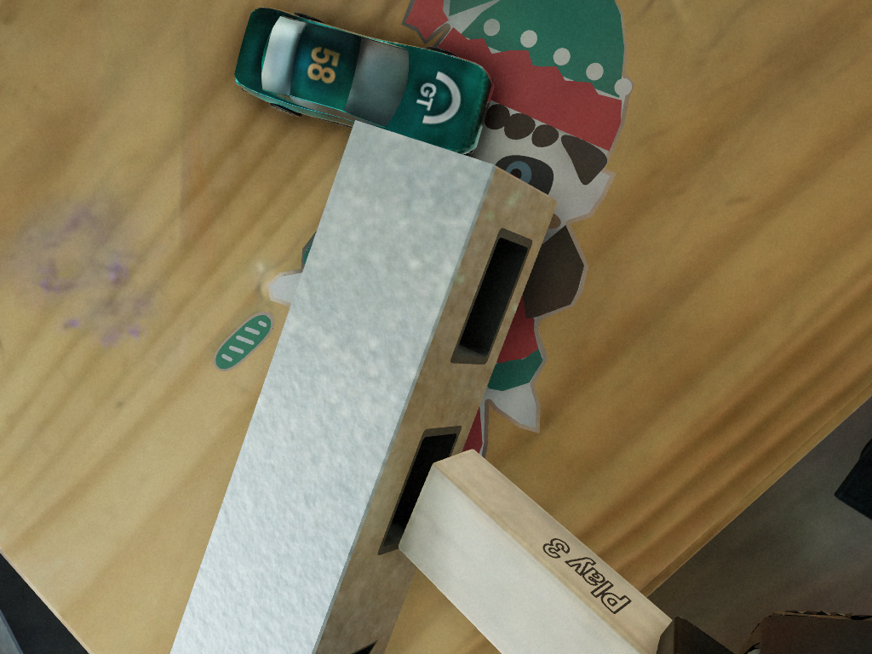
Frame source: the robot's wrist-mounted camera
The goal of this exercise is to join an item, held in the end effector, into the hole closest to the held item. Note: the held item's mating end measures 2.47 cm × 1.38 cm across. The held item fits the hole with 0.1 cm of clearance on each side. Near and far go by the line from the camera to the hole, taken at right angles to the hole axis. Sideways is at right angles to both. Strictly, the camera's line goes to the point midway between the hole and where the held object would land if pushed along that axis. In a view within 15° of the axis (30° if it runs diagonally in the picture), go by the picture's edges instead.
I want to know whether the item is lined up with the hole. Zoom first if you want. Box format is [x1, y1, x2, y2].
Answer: [340, 274, 720, 654]
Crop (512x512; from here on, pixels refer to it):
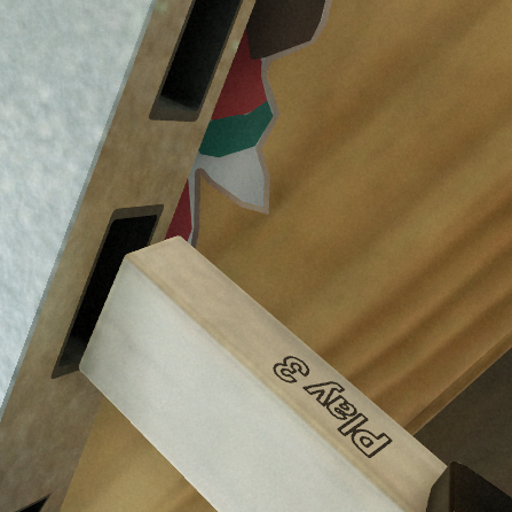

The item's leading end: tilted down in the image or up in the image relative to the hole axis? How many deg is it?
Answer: 12° up

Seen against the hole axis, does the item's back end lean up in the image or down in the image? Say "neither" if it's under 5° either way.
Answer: down

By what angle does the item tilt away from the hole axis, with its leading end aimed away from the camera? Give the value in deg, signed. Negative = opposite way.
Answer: 2

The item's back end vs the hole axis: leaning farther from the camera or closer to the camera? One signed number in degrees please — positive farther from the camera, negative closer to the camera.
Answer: -2

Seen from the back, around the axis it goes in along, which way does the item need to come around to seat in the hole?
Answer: Clockwise

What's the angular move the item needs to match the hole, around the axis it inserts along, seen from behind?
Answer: 15 degrees clockwise

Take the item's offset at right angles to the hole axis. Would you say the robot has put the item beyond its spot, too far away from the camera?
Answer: No

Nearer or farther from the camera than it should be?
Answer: nearer
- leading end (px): [127, 300]
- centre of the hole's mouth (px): [109, 289]
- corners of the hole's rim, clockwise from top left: [113, 219], [158, 214], [105, 352], [57, 368]
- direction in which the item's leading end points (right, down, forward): [-0.67, -0.52, 0.52]
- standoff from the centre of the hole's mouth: 5.1 mm
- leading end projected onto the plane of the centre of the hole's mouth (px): [103, 286]
